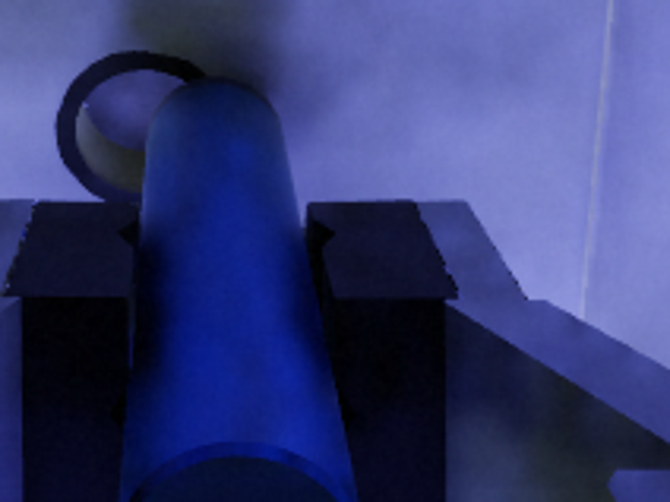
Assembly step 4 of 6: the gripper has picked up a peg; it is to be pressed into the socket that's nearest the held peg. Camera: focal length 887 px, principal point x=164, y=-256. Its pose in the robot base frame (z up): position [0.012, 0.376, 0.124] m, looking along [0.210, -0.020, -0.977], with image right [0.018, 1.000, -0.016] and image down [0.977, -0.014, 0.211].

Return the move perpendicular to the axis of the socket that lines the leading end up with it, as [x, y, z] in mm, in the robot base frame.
[1.1, -8.5, 0.0]

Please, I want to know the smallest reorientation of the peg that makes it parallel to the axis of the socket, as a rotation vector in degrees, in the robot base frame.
[-1, 6, 0]

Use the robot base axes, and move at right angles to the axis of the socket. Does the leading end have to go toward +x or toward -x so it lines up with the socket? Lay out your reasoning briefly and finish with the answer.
Move to the right ≈ -8.5 mm, along [0.01, 1.00, 0.00]
Move further from the camera ≈ 1.2 mm, along [1.00, -0.01, 0.00]
x: -8.5 × 0.01 + 1.2 × 1.0 = 1.1 mm
Answer: +x

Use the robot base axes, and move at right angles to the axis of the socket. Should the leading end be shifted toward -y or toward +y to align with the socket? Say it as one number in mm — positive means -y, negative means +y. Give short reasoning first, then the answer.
Move to the right ≈ -8.5 mm, along [0.01, 1.00, 0.00]
Move further from the camera ≈ 1.2 mm, along [1.00, -0.01, 0.00]
y: -8.5 × 1.0 + 1.2 × -0.01 = -8.5 mm
Answer: 8.5

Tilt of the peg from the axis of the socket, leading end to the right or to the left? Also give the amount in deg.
right, 1°

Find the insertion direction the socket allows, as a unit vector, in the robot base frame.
[0.00, 0.00, -1.00]

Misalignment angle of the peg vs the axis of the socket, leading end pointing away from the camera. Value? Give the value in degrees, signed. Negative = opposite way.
6

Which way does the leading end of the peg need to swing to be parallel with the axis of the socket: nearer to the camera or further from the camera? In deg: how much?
nearer, 6°

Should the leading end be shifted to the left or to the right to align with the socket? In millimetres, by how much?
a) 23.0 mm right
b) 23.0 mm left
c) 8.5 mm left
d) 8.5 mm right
c

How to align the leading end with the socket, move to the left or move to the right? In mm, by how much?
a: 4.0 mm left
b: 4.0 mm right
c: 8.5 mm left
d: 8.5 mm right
c

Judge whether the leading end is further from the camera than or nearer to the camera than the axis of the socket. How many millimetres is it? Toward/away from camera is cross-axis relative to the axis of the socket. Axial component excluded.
nearer, 1.2 mm
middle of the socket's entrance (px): x=145, y=133
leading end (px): x=215, y=139
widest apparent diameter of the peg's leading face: 136 px
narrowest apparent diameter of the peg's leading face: 128 px
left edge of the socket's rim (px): x=75, y=132
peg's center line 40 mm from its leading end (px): x=230, y=431
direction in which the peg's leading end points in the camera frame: [0.03, -0.10, 0.99]
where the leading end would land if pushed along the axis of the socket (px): x=214, y=124
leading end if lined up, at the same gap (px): x=144, y=147
